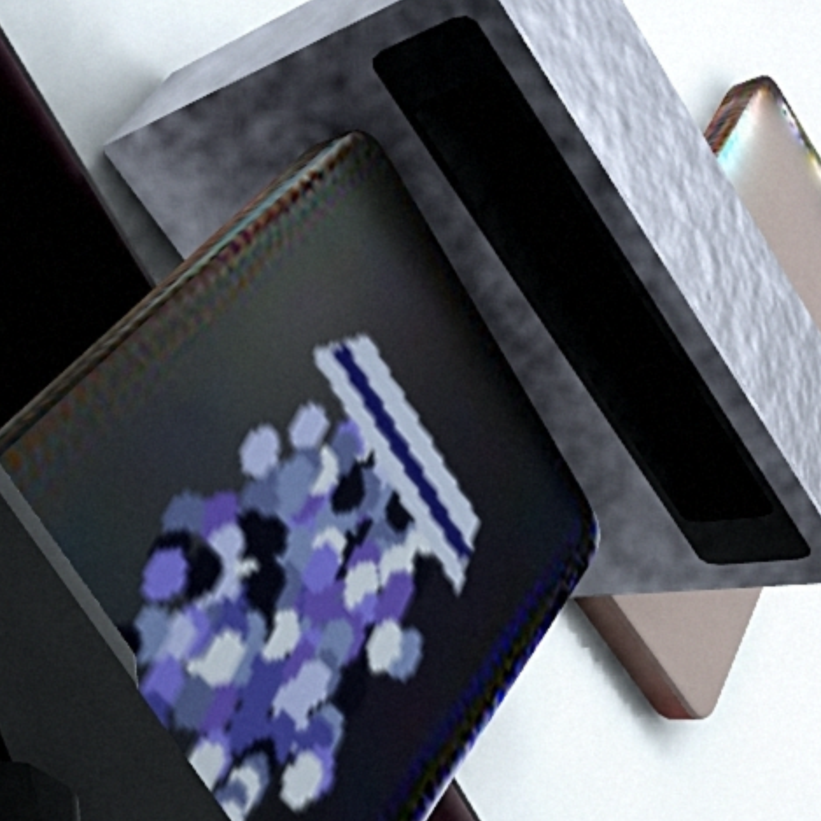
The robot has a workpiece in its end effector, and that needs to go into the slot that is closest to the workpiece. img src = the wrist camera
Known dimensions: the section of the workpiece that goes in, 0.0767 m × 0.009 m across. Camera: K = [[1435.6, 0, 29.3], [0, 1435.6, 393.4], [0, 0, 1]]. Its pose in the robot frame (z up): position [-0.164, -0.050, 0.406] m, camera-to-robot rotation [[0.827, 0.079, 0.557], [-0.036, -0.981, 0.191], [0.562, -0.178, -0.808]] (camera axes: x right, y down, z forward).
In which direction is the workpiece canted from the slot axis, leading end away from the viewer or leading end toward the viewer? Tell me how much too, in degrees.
away, 4 degrees
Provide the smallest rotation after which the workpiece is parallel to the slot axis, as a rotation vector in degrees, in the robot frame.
[0, 0, 7]
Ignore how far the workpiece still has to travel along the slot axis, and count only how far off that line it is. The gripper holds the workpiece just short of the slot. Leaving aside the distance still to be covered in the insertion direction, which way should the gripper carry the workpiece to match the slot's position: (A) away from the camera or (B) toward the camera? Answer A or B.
B
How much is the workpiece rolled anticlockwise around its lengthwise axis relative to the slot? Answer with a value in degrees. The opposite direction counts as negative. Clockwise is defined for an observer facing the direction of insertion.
1
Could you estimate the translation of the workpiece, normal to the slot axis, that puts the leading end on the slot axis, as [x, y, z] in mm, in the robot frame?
[4.2, -4.1, 15.8]
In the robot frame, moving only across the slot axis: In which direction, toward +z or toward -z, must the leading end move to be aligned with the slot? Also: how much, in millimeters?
+z, 15.8 mm
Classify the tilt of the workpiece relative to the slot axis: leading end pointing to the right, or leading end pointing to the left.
right
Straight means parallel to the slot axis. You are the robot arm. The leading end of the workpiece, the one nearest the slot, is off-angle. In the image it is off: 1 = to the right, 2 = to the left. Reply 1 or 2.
1
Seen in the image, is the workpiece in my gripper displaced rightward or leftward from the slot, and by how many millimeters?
Leftward, 14.1 mm
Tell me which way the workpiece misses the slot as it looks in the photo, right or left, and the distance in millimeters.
Left, 14.1 millimeters
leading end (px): (471, 338)
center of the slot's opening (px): (598, 316)
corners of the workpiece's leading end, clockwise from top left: (330, 144), (376, 125), (607, 524), (557, 530)
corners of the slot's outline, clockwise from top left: (410, 106), (495, 71), (777, 514), (686, 523)
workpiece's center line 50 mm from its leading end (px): (302, 540)
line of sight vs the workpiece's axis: 43 degrees
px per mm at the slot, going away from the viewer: 5.1
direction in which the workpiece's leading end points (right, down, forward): [0.62, -0.56, 0.56]
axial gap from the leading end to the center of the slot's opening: 6.9 mm
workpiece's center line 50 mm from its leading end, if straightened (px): (324, 572)
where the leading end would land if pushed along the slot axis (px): (488, 310)
